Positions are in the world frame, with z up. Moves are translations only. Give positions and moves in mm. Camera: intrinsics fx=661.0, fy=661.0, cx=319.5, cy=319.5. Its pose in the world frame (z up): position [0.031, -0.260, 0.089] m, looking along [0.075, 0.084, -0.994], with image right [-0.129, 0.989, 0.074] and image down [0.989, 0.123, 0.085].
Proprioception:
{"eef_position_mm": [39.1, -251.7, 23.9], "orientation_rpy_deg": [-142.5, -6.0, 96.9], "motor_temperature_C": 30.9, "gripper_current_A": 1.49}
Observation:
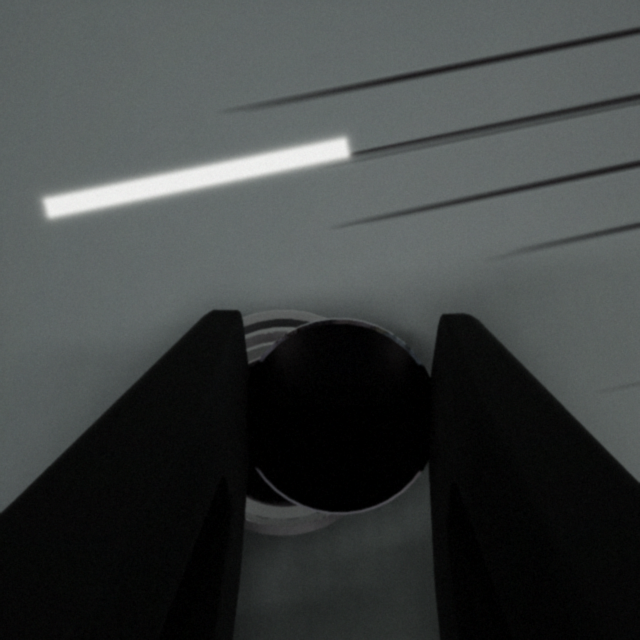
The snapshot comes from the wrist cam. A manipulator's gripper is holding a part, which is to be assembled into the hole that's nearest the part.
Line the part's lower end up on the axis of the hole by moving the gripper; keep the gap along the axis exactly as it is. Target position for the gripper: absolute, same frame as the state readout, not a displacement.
[45.1, -256.4, 23.9]
